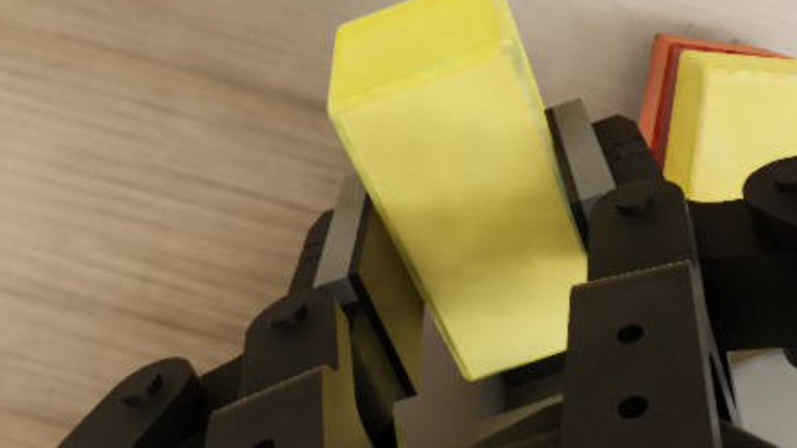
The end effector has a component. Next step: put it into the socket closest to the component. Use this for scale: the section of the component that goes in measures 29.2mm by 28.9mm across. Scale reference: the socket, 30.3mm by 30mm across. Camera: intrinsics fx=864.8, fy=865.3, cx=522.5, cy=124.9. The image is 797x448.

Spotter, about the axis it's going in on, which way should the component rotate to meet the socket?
Clockwise

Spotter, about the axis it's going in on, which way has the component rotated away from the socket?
Counterclockwise

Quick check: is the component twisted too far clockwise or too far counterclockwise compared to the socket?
counterclockwise

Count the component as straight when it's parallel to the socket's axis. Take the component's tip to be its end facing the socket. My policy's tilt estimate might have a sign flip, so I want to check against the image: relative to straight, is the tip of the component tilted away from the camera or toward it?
The tip is tilted away from the camera.

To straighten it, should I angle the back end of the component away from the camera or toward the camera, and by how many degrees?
Away from the camera, 22 degrees
